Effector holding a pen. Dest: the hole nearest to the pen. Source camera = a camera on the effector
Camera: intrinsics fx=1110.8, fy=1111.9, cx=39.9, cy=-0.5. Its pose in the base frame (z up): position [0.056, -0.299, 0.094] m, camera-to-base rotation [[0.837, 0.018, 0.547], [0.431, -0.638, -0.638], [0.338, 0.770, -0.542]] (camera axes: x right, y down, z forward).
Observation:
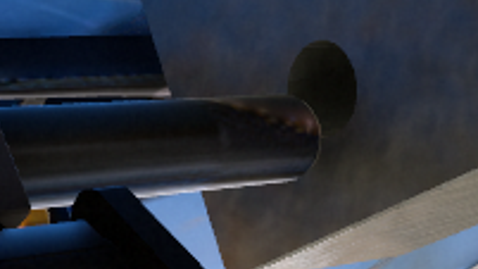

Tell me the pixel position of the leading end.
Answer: [296, 136]
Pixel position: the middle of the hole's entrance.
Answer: [320, 88]
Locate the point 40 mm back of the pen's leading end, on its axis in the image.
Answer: [34, 151]
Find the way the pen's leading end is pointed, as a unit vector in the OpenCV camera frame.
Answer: [0.84, 0.03, 0.55]
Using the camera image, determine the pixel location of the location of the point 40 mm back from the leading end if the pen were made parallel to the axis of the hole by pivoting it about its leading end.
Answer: [34, 155]
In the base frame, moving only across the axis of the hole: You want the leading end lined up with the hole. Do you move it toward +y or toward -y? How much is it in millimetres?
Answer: +y, 5 mm
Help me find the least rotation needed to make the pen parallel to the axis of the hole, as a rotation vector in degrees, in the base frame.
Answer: [0, 0, 0]
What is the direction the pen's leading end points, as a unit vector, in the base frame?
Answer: [1.00, -0.01, 0.01]
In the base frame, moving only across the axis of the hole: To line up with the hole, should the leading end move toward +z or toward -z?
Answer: -z
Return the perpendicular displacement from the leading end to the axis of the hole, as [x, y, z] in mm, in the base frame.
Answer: [0.0, 5.5, -3.7]
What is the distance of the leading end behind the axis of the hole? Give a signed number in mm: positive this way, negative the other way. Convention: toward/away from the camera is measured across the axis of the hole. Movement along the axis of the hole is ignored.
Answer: +3
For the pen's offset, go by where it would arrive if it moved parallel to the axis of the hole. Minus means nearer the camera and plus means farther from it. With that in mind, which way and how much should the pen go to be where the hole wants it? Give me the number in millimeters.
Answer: -3 mm
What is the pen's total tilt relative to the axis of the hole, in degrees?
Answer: 1°
